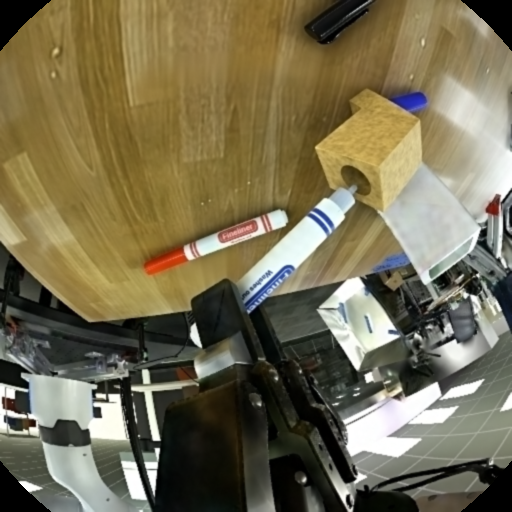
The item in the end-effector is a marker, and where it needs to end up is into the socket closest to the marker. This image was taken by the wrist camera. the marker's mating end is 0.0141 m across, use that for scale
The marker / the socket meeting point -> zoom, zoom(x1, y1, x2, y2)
zoom(240, 150, 380, 290)
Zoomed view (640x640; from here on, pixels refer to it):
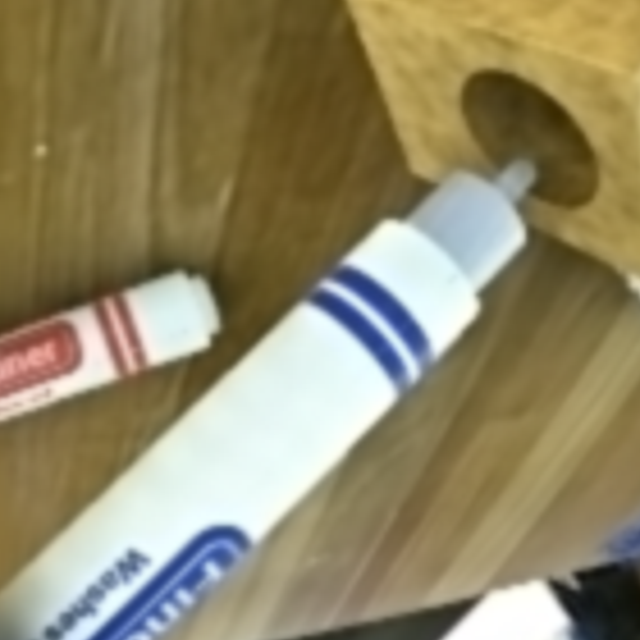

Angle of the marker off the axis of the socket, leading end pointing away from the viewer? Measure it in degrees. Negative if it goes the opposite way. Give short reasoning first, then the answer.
If it were straight, the marker would be seen about 58° from end-on
It's seen about 62° from end-on
Its back end leans 62 - 58 = 4° away from the viewer, so its leading end points toward the viewer
So: -4

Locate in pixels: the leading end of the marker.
[530, 164]

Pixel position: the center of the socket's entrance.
[528, 140]

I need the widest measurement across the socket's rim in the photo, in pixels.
174

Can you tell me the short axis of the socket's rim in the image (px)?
90

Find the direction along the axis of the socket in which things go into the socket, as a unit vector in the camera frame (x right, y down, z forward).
[0.71, -0.70, 0.03]

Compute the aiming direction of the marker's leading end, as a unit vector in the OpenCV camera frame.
[0.71, -0.70, -0.04]

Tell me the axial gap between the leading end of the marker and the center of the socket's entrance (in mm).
2.1

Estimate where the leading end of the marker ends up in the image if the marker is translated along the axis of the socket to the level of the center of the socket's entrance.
[540, 153]

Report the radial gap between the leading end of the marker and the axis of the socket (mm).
2.0
